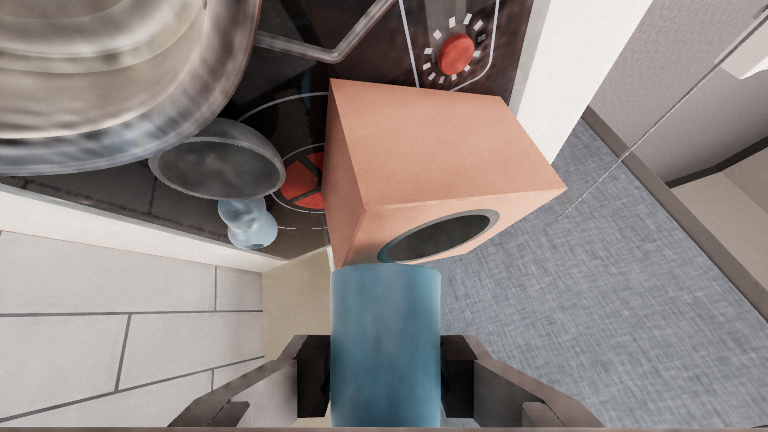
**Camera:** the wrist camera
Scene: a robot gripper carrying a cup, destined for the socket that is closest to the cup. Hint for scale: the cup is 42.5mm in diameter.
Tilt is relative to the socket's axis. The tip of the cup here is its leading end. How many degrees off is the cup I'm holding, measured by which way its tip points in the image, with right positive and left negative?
15°

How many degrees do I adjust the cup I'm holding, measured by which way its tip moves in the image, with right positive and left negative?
-15°

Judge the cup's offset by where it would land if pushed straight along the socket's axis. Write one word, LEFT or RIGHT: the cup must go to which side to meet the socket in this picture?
RIGHT

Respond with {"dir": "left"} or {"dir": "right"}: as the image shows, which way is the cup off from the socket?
{"dir": "left"}
